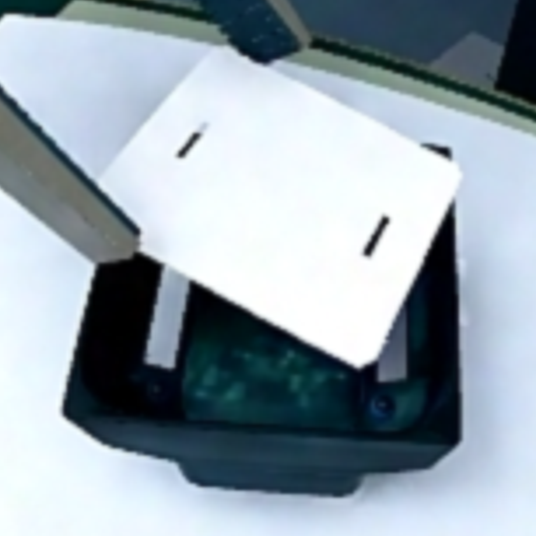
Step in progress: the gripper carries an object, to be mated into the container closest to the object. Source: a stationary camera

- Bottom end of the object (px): (282, 187)
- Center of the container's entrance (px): (272, 262)
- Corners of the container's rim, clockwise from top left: (140, 137), (444, 150), (453, 436), (68, 409)
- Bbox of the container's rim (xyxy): [68, 137, 453, 436]
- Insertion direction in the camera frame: [-0.03, 0.40, 0.92]
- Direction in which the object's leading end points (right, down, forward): [-0.23, 0.30, 0.93]
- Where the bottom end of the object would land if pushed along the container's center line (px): (284, 211)
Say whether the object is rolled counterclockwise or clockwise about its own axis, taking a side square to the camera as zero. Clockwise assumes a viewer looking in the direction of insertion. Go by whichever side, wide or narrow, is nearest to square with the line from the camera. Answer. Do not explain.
Clockwise
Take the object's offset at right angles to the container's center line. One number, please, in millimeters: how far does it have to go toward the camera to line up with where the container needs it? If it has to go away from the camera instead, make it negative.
+15.4 mm
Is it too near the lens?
No
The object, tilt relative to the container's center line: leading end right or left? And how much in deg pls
Left, 11 degrees
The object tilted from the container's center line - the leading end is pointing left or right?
Left
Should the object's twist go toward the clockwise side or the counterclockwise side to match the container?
counterclockwise
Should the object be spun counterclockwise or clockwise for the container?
Counterclockwise
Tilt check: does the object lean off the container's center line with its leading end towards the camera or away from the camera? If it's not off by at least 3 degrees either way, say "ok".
Away
